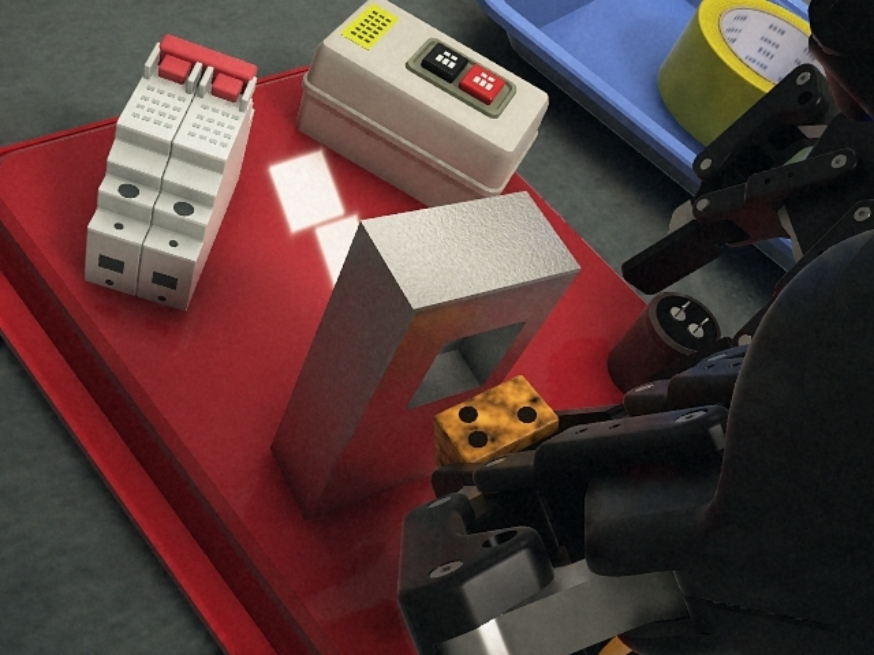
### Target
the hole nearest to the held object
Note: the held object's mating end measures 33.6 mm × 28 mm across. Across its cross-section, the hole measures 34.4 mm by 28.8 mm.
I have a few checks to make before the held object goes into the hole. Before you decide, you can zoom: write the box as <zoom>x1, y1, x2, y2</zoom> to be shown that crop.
<zoom>210, 220, 640, 650</zoom>
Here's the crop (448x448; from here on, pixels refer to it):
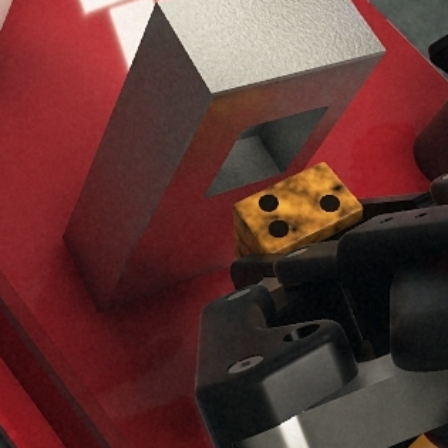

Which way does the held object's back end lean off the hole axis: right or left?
Right

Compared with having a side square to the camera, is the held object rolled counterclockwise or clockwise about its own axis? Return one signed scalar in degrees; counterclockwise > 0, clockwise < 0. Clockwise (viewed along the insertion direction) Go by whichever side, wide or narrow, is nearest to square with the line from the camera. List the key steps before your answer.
Across its leading end, its midline runs from (232, 241) to (321, 197)
Square to the camera, that would run from (236, 251) to (319, 187)
So it's rolled about 22° clockwise
=> -22

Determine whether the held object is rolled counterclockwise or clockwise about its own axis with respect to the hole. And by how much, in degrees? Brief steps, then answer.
Across its leading end, its midline runs from (232, 241) to (321, 197)
Matched to the hole, that would run from (233, 232) to (319, 206)
So it's rolled about 15° counterclockwise
=> 15 degrees counterclockwise

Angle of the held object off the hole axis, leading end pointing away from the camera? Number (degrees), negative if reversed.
13

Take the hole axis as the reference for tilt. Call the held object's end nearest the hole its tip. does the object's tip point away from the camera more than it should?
yes

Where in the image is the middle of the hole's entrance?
(265, 152)

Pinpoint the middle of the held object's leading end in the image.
(277, 219)

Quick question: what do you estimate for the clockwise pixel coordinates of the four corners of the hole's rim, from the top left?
(243, 128), (331, 104), (284, 173), (202, 198)

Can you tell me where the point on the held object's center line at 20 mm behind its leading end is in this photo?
(319, 273)

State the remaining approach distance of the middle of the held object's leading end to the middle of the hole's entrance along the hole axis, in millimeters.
17.5 mm
